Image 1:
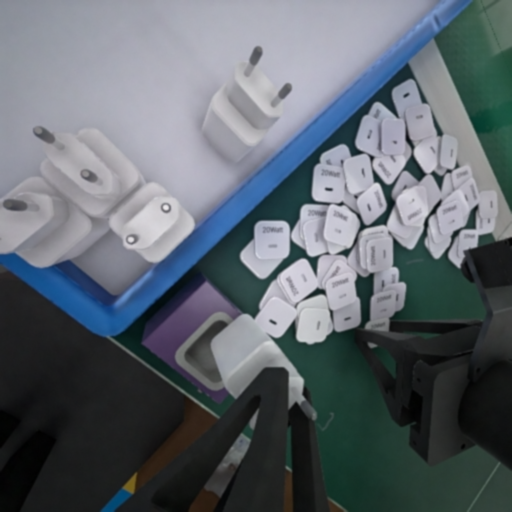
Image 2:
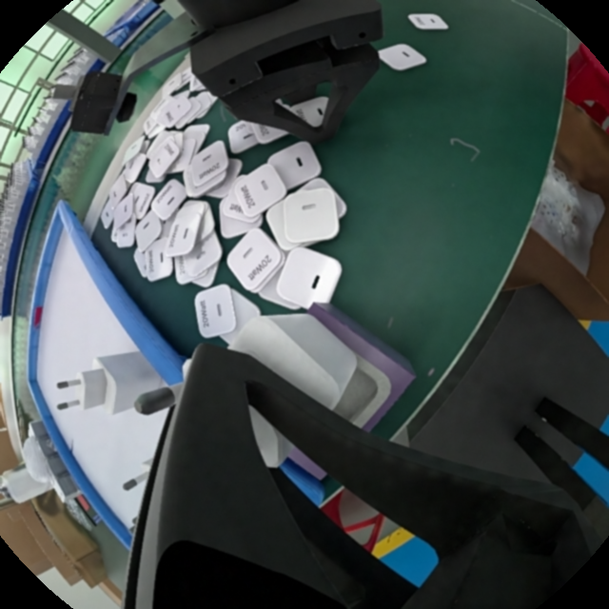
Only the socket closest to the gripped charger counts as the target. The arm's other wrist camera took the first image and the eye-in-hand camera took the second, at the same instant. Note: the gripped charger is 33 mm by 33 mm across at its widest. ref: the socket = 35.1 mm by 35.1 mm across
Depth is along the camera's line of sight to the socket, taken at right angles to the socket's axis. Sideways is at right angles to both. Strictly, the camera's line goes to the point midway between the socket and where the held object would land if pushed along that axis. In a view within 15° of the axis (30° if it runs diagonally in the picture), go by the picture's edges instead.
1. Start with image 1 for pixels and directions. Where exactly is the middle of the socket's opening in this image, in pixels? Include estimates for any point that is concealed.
(218, 351)

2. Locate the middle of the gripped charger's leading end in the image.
(240, 343)

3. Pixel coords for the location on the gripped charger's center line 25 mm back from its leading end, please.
(252, 361)

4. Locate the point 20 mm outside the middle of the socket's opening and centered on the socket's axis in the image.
(224, 367)

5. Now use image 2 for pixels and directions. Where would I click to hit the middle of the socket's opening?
(327, 393)

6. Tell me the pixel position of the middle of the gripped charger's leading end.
(308, 362)

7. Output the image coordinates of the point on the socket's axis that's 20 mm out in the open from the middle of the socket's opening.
(315, 409)

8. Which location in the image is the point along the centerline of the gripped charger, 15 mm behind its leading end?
(297, 370)

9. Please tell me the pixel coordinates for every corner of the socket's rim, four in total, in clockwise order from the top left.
(317, 337), (384, 386), (335, 442), (275, 396)

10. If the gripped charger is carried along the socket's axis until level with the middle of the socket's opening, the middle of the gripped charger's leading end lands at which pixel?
(309, 361)

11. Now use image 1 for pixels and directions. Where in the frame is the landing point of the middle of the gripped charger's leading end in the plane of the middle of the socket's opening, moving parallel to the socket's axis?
(240, 341)

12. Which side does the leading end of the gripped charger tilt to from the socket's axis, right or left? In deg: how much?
0.1 degrees left

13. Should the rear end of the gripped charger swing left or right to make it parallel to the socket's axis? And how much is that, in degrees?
0.1 degrees left

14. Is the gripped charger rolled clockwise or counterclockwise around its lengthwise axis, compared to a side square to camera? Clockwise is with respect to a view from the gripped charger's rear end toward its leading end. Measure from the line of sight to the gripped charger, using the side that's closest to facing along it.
counterclockwise

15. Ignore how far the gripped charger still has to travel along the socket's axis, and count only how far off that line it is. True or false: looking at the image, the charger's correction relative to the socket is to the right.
False

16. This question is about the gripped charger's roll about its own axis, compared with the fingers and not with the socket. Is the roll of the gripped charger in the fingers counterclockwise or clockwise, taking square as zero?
clockwise

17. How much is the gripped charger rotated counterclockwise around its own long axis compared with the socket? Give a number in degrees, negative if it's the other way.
-6.0

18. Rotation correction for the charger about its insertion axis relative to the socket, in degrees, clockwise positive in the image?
-6.0

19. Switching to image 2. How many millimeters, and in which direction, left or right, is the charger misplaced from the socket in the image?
8 mm, left

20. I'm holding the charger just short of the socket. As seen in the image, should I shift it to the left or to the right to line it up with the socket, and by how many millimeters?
To the right, 8 mm
